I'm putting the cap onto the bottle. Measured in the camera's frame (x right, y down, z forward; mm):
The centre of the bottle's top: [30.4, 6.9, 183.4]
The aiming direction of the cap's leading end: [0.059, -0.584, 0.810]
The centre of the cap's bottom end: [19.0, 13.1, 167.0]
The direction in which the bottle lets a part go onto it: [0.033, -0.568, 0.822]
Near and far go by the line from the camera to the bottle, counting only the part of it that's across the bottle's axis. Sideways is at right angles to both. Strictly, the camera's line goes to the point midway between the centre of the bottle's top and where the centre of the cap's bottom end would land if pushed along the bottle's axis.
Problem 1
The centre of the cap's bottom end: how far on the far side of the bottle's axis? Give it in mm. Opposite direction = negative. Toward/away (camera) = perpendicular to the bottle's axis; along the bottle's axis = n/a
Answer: -6.1
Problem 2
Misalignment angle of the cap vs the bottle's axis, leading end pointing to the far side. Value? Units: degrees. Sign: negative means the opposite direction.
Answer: -1
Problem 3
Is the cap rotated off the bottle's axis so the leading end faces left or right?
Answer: Right
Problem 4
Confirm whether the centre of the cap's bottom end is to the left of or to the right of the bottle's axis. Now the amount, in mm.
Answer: 9.9 mm left
